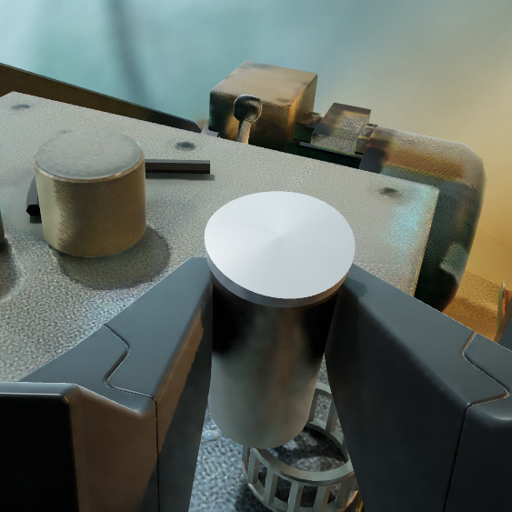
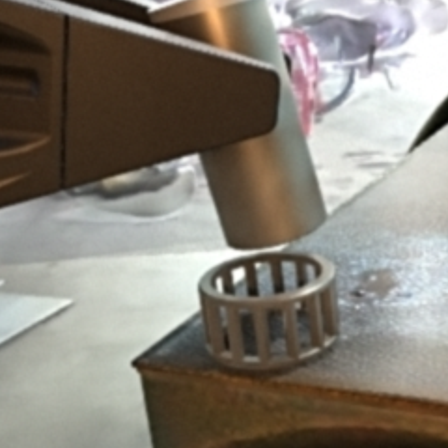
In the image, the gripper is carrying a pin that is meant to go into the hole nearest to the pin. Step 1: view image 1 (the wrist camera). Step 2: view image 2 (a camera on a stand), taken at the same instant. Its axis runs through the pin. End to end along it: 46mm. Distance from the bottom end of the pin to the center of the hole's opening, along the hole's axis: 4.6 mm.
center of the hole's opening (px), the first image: (307, 425)
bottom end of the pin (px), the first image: (258, 401)
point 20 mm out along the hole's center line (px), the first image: (321, 354)
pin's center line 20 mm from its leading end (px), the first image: (266, 342)
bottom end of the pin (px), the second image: (278, 231)
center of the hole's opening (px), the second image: (266, 274)
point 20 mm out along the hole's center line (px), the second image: (254, 168)
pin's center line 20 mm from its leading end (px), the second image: (248, 131)
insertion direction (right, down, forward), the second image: [0.07, 0.95, 0.31]
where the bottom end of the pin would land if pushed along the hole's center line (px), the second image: (280, 253)
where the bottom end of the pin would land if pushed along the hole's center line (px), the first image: (256, 417)
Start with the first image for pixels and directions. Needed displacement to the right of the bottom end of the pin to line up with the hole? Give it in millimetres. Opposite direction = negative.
10.1
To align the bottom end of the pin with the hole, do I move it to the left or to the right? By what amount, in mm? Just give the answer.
right, 10.1 mm
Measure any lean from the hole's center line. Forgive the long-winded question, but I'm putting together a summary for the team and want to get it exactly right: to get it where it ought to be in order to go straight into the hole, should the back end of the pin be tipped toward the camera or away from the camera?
Away
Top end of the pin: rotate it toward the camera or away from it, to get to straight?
Away
